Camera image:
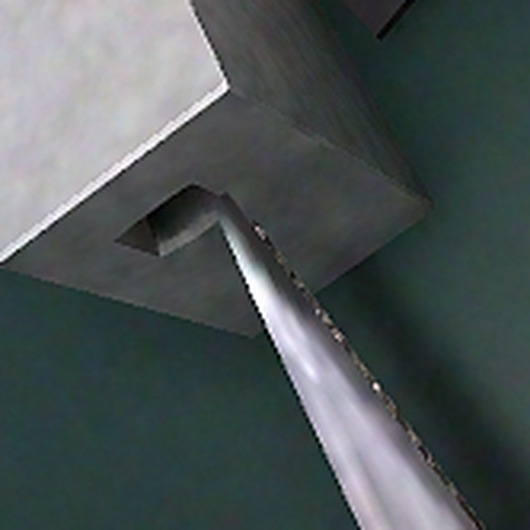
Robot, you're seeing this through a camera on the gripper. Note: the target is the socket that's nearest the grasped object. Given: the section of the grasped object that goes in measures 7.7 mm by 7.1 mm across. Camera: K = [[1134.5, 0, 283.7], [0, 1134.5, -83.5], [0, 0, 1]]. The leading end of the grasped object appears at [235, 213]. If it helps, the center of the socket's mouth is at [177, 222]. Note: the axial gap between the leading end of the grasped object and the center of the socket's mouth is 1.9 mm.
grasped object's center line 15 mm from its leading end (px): [323, 361]
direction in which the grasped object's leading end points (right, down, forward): [-0.47, -0.56, 0.68]
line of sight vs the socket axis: 62 degrees
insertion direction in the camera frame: [-0.39, -0.67, 0.63]
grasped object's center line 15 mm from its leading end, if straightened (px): [307, 378]
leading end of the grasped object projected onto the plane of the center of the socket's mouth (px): [227, 195]
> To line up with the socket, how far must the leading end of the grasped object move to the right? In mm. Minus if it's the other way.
-4.7
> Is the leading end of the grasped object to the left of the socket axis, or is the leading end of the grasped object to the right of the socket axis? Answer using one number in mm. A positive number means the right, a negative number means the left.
4.7
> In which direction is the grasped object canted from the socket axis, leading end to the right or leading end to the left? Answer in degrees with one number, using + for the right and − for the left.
-6
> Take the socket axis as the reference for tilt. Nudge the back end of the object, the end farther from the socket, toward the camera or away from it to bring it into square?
Away from it
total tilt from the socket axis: 8 degrees
